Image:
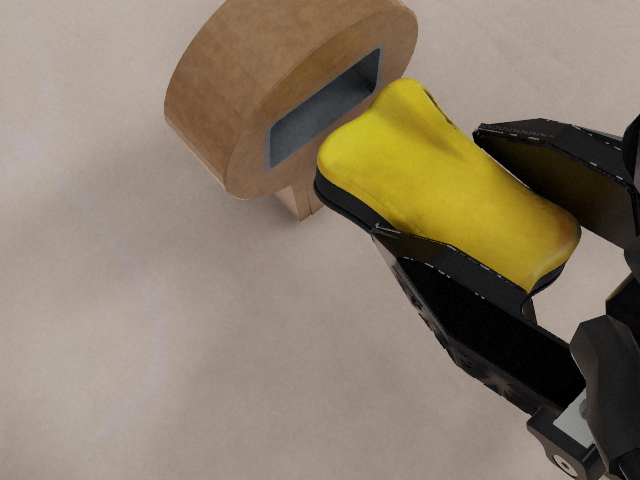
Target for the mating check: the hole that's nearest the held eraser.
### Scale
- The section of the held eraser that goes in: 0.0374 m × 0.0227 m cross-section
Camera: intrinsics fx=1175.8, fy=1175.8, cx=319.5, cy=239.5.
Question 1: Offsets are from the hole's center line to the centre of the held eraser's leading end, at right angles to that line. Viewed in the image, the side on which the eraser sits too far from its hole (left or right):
Right

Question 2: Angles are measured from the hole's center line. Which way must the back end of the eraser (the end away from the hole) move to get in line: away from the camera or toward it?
Toward it

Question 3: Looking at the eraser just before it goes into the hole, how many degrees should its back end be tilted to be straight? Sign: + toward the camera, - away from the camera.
+2.3°

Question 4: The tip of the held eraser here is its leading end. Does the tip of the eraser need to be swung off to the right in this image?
Yes.

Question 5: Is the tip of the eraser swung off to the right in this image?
No.

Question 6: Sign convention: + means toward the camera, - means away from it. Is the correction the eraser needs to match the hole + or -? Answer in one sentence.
The correction is +.

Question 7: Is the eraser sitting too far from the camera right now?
Yes
